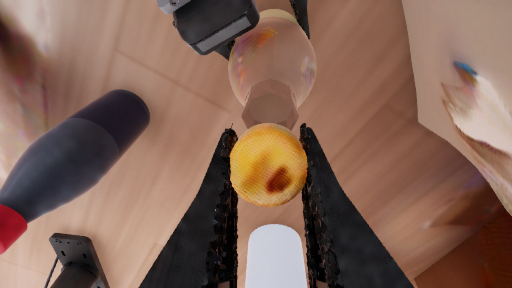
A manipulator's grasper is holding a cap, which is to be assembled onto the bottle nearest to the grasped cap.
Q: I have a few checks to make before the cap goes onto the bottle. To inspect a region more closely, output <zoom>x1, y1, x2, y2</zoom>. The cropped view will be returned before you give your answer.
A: <zoom>190, 50, 380, 240</zoom>
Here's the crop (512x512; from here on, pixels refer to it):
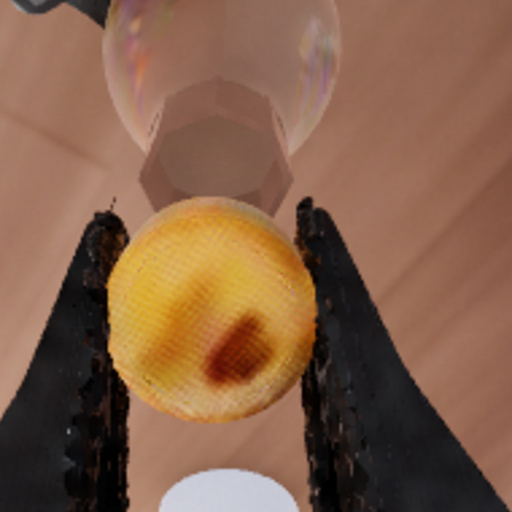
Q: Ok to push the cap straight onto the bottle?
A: Not yet. Swing the cap's tail end 19° to the far side, pivoting on its leading end. Shift the cap 15.4 mm to the near side. Then slide it straight on.
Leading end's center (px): [210, 289]
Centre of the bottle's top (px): [214, 179]
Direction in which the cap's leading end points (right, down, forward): [0.06, -0.22, 0.97]
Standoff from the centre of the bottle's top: 10.6 mm
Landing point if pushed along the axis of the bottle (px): [212, 255]
